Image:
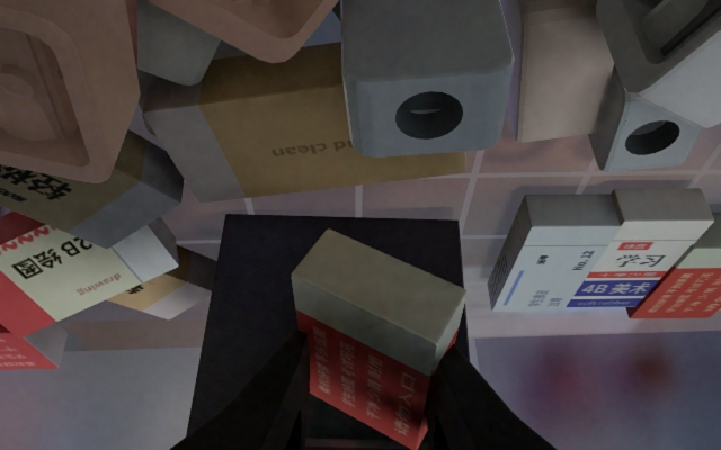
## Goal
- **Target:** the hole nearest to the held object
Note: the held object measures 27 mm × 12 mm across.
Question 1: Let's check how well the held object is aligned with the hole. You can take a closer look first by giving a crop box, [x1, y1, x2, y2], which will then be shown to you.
[220, 160, 510, 450]
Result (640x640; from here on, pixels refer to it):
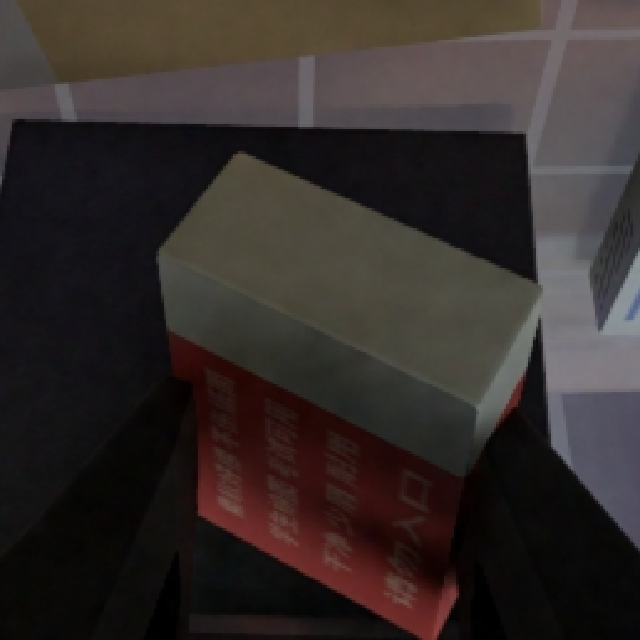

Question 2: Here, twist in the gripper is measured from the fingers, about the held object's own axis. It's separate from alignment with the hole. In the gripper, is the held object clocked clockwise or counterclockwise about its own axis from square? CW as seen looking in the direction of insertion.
Clockwise

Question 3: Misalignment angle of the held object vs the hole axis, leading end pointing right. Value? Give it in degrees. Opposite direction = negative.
1

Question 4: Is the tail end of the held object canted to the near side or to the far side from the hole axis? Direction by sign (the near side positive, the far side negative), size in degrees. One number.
-7

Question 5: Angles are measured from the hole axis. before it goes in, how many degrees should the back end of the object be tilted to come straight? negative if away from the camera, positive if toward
+7°

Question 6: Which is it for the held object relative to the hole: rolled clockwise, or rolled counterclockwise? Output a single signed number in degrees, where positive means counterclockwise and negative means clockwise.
-28

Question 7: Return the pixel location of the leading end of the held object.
[337, 527]

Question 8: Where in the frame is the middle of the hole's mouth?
[328, 541]

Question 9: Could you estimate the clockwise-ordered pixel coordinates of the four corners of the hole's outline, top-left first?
[185, 464], [473, 472], [480, 622], [173, 613]

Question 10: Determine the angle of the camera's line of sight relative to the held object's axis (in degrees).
25°

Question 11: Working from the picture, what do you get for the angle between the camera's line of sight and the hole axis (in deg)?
17°

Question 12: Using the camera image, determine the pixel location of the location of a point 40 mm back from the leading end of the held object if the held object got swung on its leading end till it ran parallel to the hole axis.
[353, 355]

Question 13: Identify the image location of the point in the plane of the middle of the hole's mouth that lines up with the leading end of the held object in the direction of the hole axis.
[335, 539]

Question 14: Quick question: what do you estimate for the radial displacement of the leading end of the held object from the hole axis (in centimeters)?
0.08 cm

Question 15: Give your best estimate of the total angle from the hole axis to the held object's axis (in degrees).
7°
